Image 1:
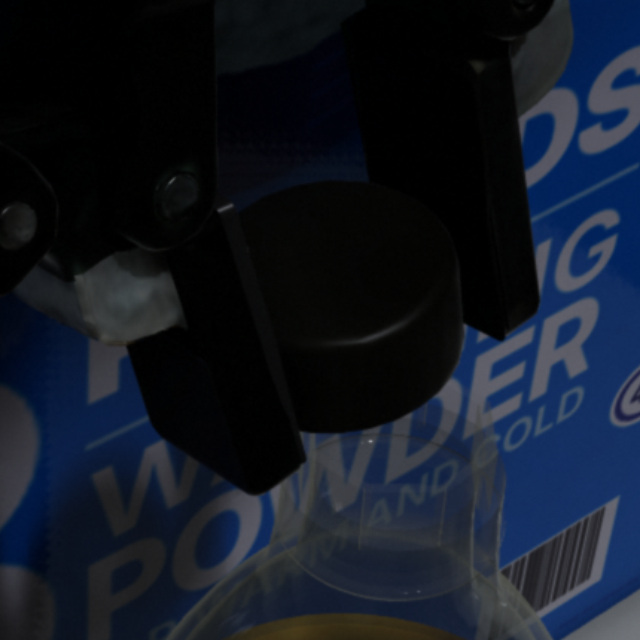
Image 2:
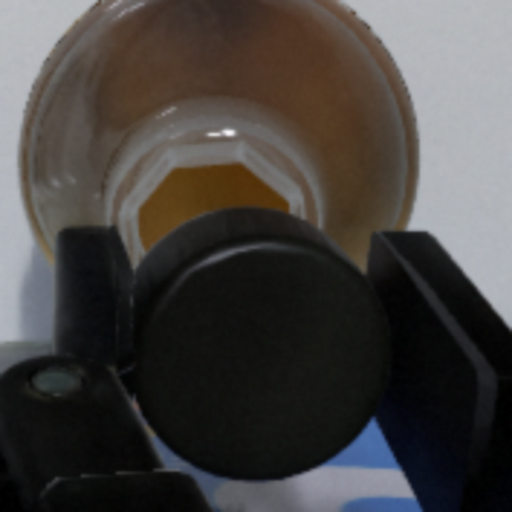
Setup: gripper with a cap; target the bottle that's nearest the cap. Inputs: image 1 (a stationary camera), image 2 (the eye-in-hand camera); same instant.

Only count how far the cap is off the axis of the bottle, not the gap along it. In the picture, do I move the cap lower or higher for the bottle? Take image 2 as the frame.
Move it higher in the picture.
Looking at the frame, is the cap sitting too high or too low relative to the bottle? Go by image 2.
Too low
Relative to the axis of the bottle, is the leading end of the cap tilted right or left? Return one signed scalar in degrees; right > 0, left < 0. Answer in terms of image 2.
-9
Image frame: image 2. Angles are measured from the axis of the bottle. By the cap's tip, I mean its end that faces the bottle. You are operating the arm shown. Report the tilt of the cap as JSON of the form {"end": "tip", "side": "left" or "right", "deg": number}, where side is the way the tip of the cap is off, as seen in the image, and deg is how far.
{"end": "tip", "side": "left", "deg": 9}
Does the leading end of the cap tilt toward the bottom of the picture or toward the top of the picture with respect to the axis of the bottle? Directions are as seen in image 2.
up
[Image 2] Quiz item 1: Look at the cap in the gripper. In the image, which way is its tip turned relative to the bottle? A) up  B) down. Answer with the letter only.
A
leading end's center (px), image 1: (336, 342)
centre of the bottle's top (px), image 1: (397, 425)
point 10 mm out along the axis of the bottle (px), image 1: (405, 361)
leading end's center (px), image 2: (241, 327)
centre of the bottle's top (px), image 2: (214, 245)
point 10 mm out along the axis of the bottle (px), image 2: (213, 262)
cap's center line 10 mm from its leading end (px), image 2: (257, 354)
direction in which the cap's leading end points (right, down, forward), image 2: [-0.01, -0.21, 0.98]
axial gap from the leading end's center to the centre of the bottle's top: 9.3 mm
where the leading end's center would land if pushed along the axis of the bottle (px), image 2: (241, 308)
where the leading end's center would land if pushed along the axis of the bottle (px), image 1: (331, 402)
